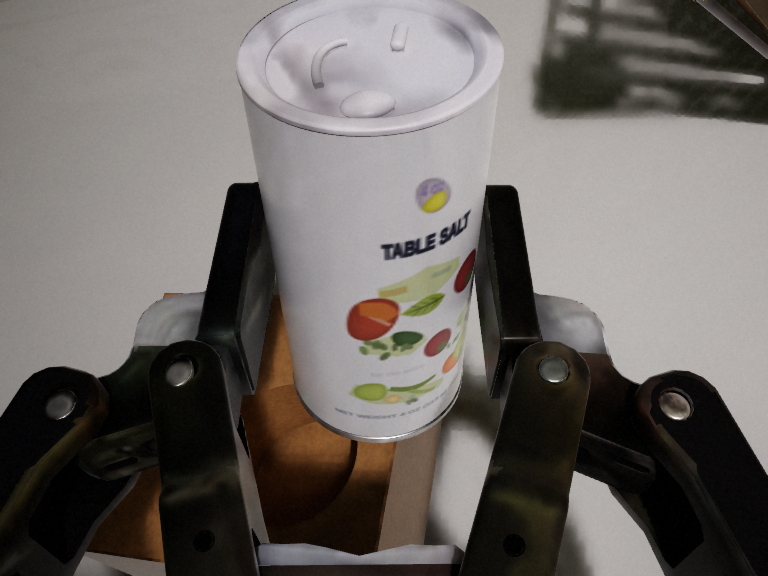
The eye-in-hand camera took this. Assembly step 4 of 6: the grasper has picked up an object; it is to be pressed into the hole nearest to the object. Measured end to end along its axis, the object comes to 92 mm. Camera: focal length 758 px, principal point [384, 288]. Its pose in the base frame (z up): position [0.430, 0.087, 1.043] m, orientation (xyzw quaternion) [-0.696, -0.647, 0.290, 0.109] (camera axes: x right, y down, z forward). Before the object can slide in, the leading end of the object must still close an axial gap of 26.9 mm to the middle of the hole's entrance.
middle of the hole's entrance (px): [284, 451]
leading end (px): [377, 371]
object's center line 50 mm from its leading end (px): [373, 229]
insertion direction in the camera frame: [0.26, 0.53, 0.81]
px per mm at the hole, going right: 3.3
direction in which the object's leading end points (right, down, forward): [0.01, 0.64, 0.77]
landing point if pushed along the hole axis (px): [403, 413]
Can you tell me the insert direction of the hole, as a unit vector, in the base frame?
[0.00, 0.00, -1.00]
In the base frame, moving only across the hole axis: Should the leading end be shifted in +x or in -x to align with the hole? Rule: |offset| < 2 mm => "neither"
+x
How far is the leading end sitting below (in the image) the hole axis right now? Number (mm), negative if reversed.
-7.6
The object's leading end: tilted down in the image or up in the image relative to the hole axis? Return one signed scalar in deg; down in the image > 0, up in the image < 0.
7
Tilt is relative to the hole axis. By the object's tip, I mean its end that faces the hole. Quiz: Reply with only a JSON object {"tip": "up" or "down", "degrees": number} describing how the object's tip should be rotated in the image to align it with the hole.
{"tip": "up", "degrees": 7}
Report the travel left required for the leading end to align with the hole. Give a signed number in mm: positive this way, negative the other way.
34.7
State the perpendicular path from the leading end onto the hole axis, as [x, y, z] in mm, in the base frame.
[7.8, -34.7, 0.0]
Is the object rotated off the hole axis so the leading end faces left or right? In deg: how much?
left, 14°
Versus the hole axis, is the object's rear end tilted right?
yes
